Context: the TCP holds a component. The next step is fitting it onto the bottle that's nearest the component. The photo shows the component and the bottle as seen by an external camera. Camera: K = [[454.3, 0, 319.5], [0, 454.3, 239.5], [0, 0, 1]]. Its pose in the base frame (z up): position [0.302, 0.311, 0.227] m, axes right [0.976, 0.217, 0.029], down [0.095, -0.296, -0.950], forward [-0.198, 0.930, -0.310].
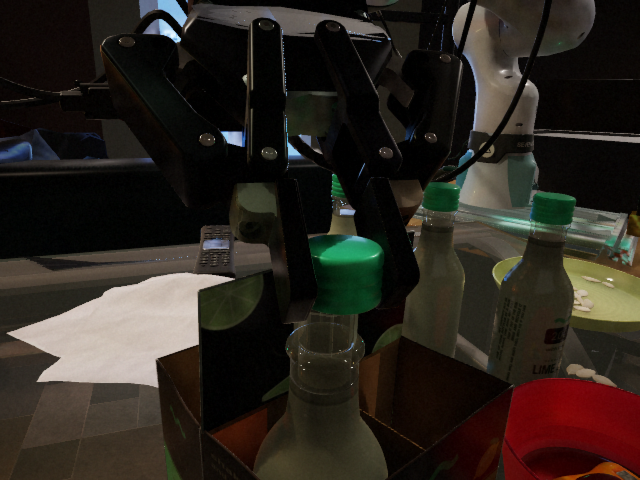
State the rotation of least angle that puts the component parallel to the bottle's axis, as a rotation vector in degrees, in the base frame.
[0, 0, 0]
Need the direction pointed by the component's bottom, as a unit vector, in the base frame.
[0.00, -0.01, -1.00]
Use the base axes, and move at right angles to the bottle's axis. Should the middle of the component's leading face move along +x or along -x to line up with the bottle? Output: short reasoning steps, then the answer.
Move right ≈ -3.6 mm, along [0.98, 0.17, 0.00]
Move farther from the camera ≈ 1.4 mm, along [-0.17, 0.98, 0.00]
x: -3.6 × 0.98 + 1.4 × -0.17 = -3.8 mm
=> -x
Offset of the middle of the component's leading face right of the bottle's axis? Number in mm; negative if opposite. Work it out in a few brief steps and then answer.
Bottom at (338, 297), bottle at (326, 301)
Gap along the axis ≈ 2.4 mm
Pushed straight on, it lands at (338, 304)
Its miss has a component of 11.7 px right
Scale that way ≈ 3.2 px/mm
Offset = 11.7 / 3.2 = 3.7 mm
=> 3.7
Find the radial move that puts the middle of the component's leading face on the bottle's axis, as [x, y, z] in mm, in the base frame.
[-3.8, 0.7, 0.0]
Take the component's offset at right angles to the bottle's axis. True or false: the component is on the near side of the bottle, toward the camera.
True
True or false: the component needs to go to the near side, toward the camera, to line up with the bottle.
False
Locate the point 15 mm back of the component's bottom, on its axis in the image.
(341, 251)
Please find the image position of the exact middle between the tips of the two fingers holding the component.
(349, 302)
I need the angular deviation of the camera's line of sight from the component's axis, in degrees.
65°
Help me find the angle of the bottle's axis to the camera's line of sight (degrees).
64°
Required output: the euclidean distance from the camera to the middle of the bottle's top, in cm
14.4 cm
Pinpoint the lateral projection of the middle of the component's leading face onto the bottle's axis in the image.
(327, 294)
